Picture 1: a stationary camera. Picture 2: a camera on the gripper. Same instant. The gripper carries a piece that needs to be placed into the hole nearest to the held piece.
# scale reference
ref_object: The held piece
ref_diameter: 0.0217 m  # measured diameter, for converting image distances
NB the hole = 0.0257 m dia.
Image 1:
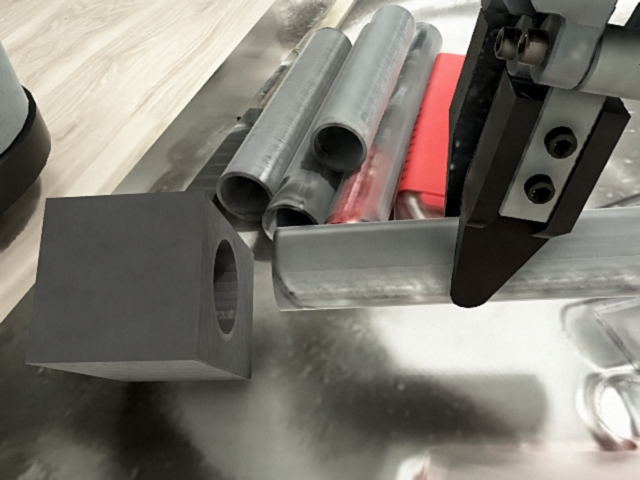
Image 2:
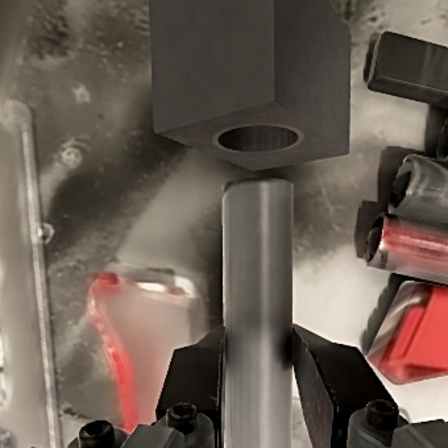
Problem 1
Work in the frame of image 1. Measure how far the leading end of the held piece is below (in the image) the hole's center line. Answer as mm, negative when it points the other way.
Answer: -4.2
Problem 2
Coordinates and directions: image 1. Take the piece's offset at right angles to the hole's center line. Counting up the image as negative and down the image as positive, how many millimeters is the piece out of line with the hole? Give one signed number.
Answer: -4.2 mm
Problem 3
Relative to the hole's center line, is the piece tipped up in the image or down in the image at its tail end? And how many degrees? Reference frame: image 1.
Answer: 1° up
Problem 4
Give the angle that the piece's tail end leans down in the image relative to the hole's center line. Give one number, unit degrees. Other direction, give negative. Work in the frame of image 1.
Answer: -1
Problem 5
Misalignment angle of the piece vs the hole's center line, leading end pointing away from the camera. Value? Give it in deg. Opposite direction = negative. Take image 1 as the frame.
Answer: 1
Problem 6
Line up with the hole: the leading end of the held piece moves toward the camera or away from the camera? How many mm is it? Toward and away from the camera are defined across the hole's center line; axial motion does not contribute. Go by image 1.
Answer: 4.7 mm away
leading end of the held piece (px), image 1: (280, 269)
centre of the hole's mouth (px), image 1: (226, 286)
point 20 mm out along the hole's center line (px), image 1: (299, 284)
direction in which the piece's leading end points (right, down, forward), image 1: [-0.99, 0.05, 0.13]
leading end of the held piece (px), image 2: (257, 186)
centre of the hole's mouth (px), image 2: (257, 140)
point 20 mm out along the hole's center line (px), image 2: (258, 204)
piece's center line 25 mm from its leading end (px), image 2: (257, 268)
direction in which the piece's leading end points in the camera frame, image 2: [-0.01, -1.00, -0.09]
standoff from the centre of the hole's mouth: 15.7 mm
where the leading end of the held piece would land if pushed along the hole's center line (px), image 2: (257, 133)
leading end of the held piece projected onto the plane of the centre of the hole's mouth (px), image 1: (221, 271)
